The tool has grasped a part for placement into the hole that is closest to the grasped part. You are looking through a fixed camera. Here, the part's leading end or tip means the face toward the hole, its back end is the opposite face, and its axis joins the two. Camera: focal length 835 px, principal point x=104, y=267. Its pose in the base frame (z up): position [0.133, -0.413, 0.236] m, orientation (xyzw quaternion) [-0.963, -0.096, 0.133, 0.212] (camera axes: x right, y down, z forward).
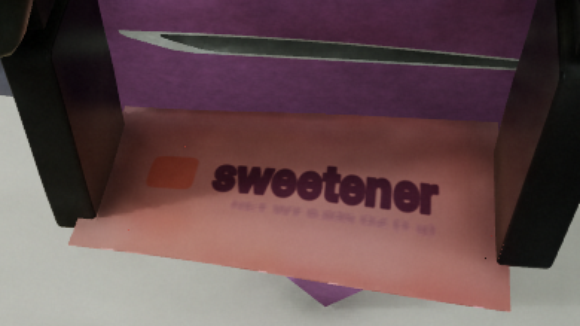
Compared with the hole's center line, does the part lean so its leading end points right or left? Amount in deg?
1° left
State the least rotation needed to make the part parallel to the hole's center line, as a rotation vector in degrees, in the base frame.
[9, 0, -2]
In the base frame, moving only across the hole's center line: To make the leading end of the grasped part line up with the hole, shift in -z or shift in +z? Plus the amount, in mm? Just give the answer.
2.3 mm -z
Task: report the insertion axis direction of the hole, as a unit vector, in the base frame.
[0.00, 1.00, 0.00]
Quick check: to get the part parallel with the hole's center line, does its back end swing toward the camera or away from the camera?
Away
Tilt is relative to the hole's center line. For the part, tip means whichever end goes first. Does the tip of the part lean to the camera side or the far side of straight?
It leans to the far side, by 9°.
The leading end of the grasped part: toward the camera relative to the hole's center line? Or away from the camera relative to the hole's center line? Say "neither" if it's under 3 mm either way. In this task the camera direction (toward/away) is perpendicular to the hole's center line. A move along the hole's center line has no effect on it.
neither
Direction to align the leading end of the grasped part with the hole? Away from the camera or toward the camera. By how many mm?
1.9 mm away
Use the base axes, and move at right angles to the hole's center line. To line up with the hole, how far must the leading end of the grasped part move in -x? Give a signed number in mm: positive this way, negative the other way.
-4.1
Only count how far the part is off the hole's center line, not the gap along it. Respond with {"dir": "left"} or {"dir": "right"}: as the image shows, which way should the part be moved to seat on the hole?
{"dir": "right"}
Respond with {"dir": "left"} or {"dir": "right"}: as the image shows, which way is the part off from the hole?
{"dir": "left"}
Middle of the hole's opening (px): x=338, y=50
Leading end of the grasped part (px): x=301, y=111
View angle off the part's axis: 45°
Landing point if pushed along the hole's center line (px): x=314, y=40
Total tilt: 9°
